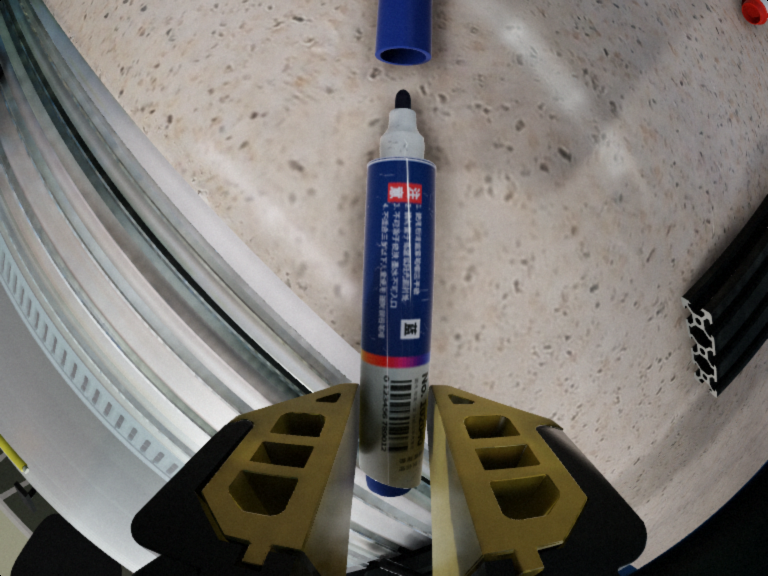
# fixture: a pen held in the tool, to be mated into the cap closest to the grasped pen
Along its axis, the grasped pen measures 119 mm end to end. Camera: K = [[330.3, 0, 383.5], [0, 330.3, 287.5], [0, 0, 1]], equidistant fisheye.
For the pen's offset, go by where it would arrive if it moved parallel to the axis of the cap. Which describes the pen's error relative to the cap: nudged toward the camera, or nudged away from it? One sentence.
It's nudged away from the camera.
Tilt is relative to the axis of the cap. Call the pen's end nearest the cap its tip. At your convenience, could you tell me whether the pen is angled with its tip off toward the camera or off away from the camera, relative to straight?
Away
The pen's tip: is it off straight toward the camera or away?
Away, by 13.5°.
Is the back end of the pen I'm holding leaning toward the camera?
Yes.
